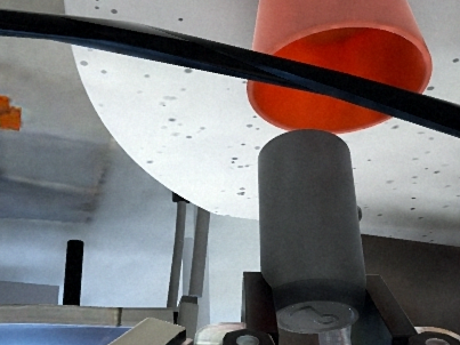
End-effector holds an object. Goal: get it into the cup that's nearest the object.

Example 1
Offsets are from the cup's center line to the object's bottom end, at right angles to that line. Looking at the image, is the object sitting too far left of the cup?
Yes

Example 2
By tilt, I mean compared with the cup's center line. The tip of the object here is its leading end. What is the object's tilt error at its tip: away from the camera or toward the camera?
The tip is off by 8.0° away from the camera.

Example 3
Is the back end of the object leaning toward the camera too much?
Yes
